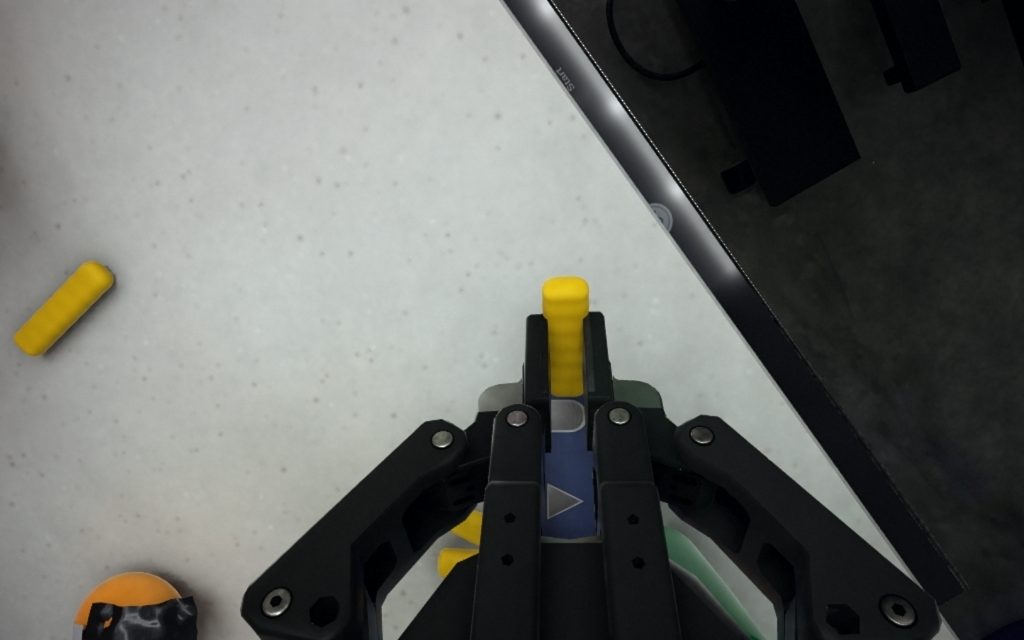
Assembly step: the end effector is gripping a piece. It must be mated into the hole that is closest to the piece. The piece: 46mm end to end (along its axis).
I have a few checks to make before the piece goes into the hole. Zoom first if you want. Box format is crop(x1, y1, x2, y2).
crop(440, 260, 670, 490)
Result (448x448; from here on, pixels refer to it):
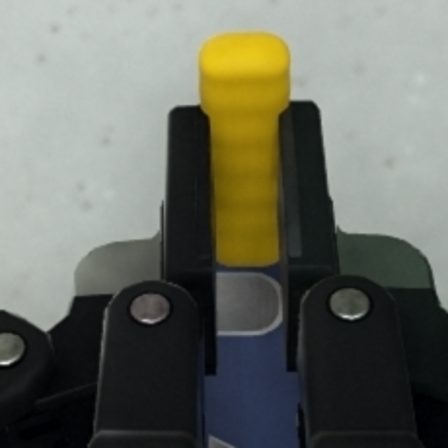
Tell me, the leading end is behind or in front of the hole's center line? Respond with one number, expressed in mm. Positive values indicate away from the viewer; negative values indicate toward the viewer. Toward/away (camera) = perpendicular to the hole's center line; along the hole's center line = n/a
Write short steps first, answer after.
Leading end at (247, 254), hole at (230, 302)
Gap along the axis ≈ 10.1 mm
Pushed straight in, it lands at (246, 293)
Its miss has a component of 9.5 px away from the viewer
Scale that way ≈ 4.34 px/mm
Offset = 9.5 / 4.34 = 2.2 mm
Answer: 2.2
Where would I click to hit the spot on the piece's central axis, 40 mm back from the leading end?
(245, 71)
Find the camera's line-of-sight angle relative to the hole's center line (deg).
41°
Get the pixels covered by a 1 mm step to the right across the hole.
5.7
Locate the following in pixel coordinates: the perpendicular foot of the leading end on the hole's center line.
(229, 263)
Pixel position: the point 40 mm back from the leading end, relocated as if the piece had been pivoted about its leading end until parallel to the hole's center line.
(248, 70)
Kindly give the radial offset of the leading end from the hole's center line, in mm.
3.7 mm
